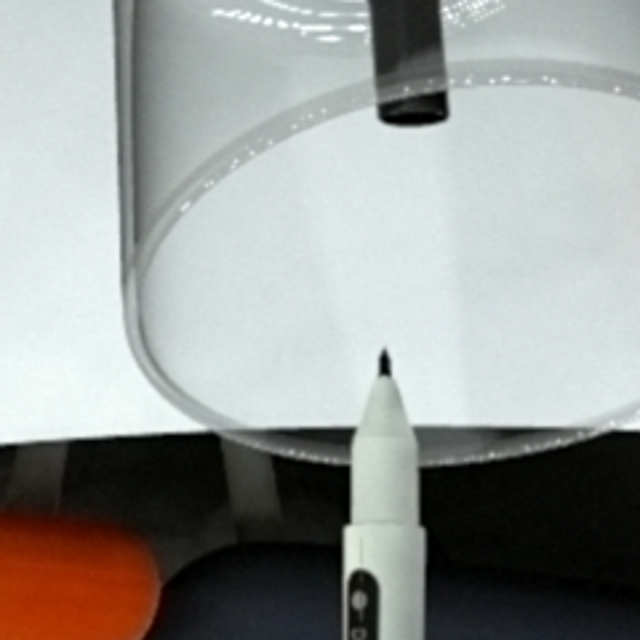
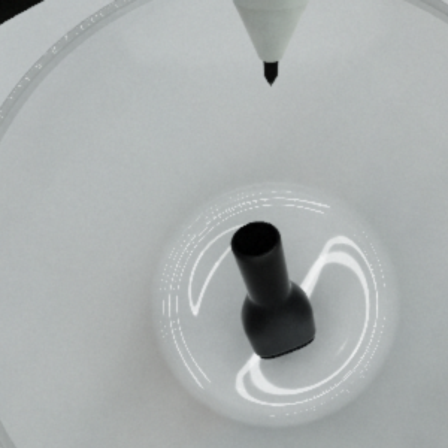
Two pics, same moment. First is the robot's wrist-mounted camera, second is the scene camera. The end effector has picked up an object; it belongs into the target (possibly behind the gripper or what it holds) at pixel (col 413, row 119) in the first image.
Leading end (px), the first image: [384, 345]
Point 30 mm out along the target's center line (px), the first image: [428, 320]
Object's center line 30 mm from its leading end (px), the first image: [384, 559]
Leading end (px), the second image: [270, 86]
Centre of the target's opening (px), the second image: [254, 238]
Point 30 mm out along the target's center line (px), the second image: [216, 111]
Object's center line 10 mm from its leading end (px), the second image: [271, 24]
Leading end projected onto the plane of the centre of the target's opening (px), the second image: [297, 242]
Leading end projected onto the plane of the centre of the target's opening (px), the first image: [367, 110]
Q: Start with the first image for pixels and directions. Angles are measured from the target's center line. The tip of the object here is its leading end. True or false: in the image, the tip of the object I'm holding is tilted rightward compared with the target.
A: True
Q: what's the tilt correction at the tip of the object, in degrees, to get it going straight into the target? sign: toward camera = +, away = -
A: +12°
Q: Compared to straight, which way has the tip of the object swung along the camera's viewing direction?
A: Away from the camera
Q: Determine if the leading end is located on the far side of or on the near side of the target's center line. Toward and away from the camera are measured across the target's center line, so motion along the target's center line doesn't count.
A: Near side
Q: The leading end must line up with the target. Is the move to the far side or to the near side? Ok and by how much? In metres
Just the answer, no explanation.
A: Far side, 0.0062 m
